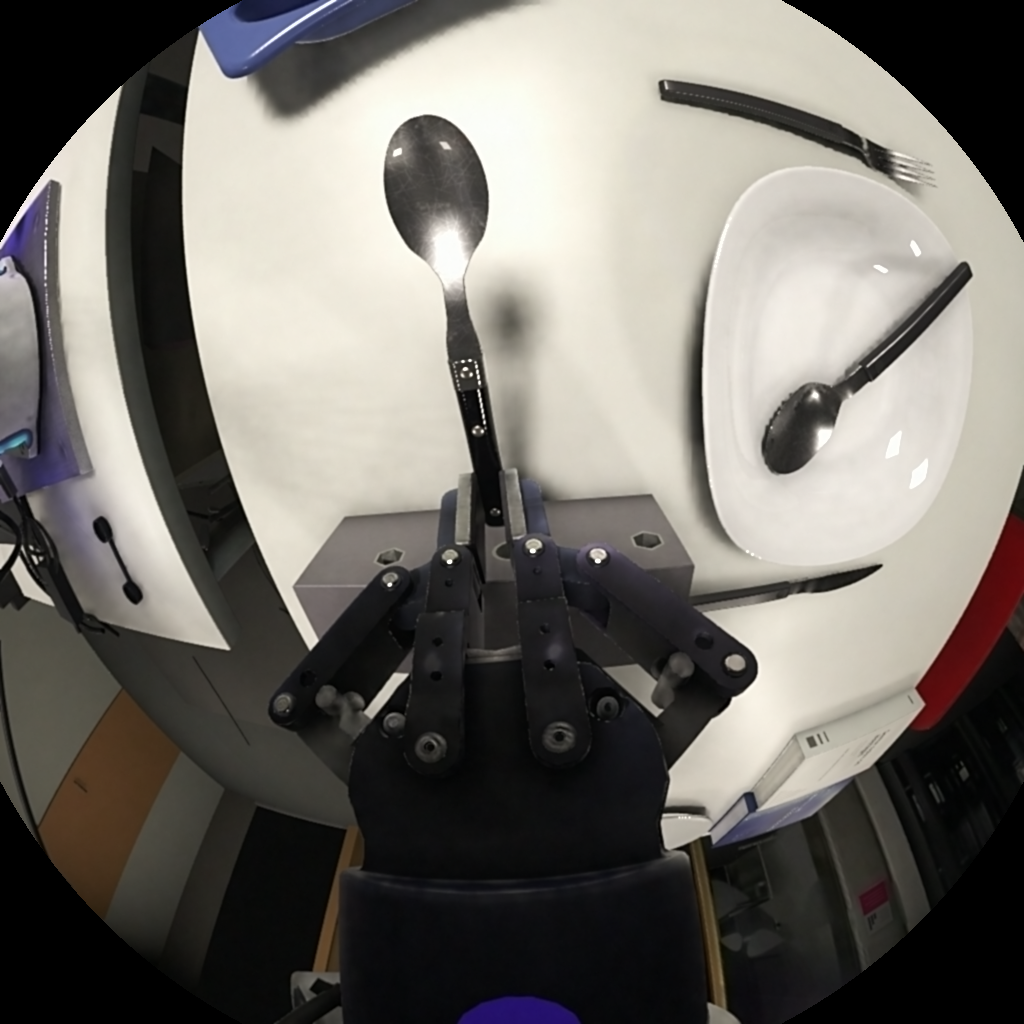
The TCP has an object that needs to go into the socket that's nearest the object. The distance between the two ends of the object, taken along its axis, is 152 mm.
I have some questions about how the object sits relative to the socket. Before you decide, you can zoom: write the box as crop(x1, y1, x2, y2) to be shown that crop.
crop(400, 420, 590, 610)
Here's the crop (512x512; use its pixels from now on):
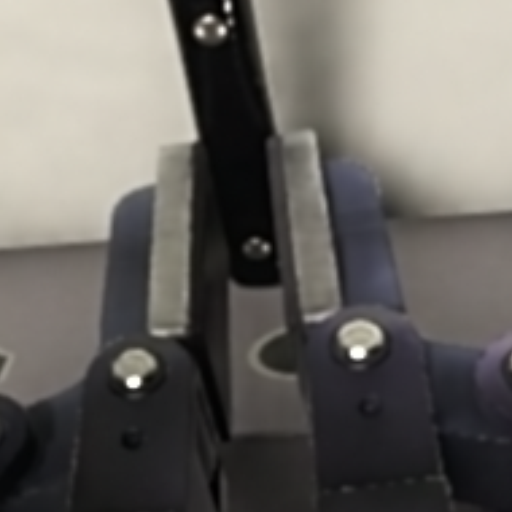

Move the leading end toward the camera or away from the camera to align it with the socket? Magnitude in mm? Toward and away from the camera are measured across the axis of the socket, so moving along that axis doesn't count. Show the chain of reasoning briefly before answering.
Leading end at (268, 282), socket at (311, 350)
Gap along the axis ≈ 11.6 mm
Pushed straight in, it lands at (276, 343)
Its miss has a component of 11.9 px away from the camera
Scale that way ≈ 3.31 px/mm
Offset = 11.9 / 3.31 = 3.6 mm
Final answer: toward, 3.6 mm

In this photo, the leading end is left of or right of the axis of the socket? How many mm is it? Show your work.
Leading end at (268, 282), socket at (311, 350)
Gap along the axis ≈ 11.6 mm
Pushed straight in, it lands at (276, 343)
Its miss has a component of 34.2 px left
Scale that way ≈ 6.1 px/mm
Offset = 34.2 / 6.1 = 5.6 mm
Final answer: left, 5.6 mm

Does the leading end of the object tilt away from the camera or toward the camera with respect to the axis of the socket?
away

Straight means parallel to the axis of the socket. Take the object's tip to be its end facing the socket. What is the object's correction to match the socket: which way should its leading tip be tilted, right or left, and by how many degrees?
Left, 2 degrees

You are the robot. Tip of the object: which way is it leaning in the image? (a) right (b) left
a
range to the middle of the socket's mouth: 17.5 cm
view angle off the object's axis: 42°
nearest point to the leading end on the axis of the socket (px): (304, 289)
